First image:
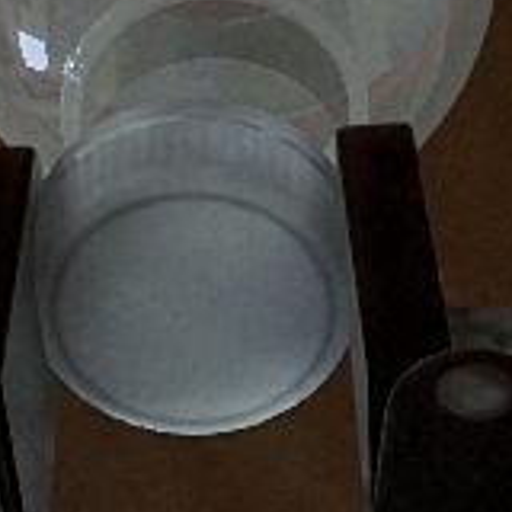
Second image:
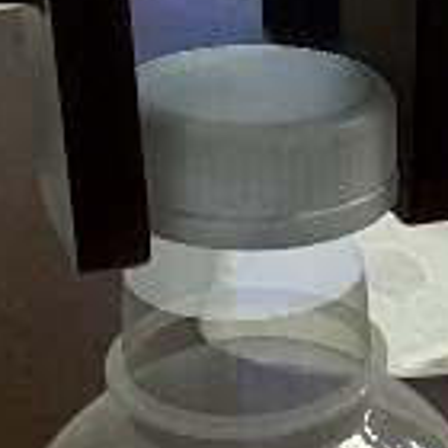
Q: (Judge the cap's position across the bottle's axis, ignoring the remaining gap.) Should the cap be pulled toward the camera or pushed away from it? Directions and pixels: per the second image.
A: pulled
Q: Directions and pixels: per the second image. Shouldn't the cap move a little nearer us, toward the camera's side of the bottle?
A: Yes
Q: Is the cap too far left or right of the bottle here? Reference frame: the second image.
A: right
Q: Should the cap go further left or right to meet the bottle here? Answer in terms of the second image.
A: left
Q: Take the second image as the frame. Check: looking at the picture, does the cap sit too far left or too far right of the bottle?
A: Too far right
